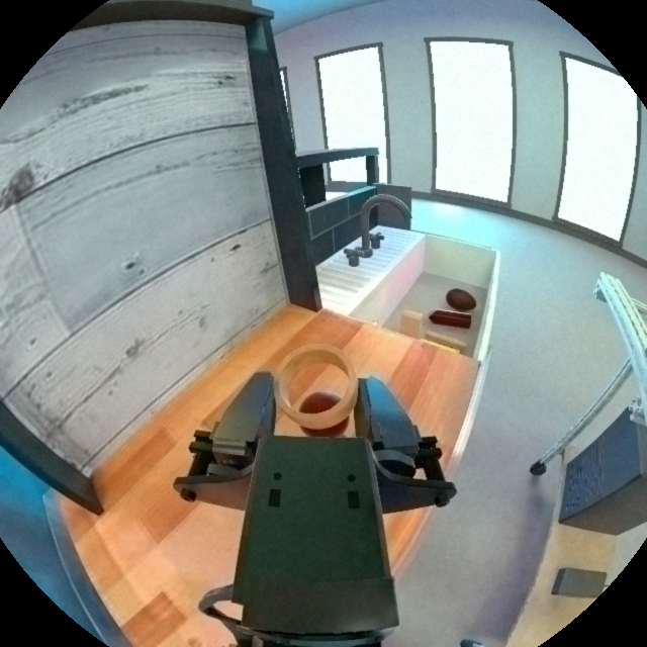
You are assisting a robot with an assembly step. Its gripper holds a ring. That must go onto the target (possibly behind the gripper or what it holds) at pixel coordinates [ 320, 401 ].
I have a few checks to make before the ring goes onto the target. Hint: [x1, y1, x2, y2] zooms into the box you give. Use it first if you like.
[250, 330, 380, 460]
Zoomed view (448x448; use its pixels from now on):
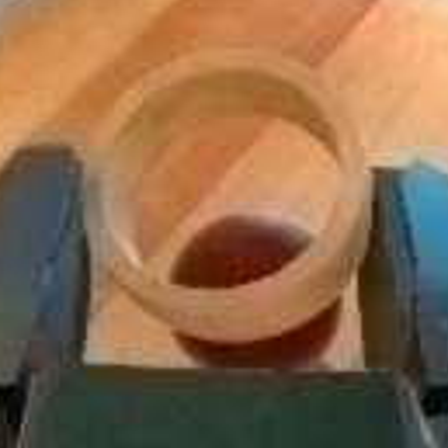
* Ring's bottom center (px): (239, 213)
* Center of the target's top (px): (244, 246)
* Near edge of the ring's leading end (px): (267, 339)
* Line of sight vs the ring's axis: 24.5 degrees
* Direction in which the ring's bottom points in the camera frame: [0.18, 0.58, 0.79]
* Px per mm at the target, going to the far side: 5.0
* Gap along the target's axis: 9.8 mm
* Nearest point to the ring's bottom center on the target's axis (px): (237, 210)
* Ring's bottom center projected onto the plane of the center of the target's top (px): (246, 249)
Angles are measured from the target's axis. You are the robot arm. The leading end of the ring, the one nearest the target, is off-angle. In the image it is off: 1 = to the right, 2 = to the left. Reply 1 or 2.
1
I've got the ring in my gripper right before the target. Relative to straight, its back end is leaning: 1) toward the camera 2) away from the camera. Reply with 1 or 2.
1
